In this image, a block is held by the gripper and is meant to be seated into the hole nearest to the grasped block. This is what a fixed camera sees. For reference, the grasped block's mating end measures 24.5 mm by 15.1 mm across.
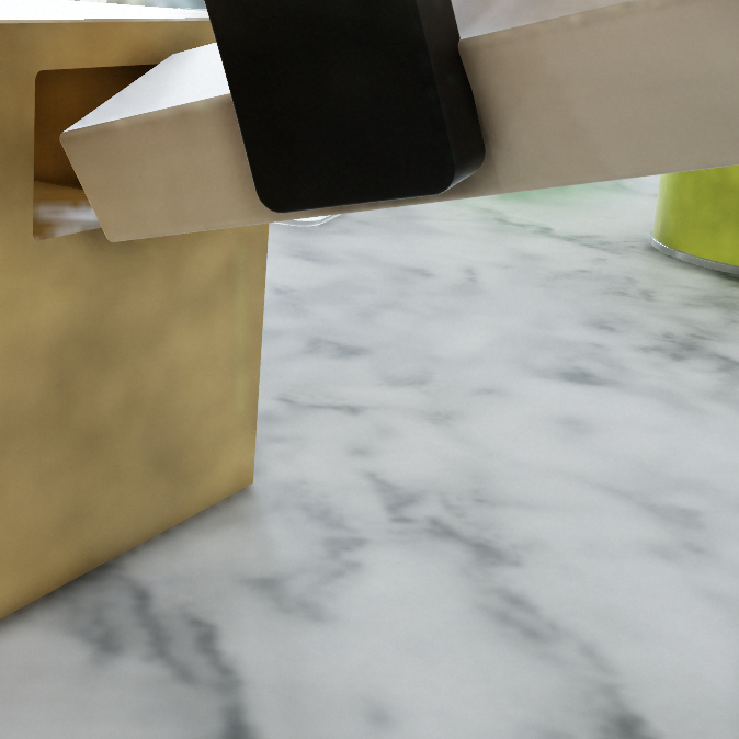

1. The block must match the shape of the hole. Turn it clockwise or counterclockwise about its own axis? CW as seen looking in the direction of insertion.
clockwise
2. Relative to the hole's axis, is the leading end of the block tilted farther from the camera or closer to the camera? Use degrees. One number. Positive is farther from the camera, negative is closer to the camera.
6
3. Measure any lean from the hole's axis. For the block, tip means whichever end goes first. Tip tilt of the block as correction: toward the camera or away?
As correction, the tip should be tilted 6° toward the camera.
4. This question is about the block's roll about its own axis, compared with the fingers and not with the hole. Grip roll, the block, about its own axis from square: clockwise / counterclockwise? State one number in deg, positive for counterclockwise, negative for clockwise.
11
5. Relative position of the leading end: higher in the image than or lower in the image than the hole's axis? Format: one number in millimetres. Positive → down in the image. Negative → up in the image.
-0.6
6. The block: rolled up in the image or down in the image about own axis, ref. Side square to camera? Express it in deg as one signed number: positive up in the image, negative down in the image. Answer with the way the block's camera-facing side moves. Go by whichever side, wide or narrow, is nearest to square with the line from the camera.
-19
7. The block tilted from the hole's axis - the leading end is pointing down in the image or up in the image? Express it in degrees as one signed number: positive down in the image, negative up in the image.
15
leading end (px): (140, 145)
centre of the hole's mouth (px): (117, 146)
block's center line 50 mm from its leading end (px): (507, 71)
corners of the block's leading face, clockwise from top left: (53, 136), (171, 52), (215, 153), (106, 245)
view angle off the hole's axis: 50°
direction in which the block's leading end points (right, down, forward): [-0.75, 0.09, 0.66]
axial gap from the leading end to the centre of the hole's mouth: 3.6 mm
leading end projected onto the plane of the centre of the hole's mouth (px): (118, 141)
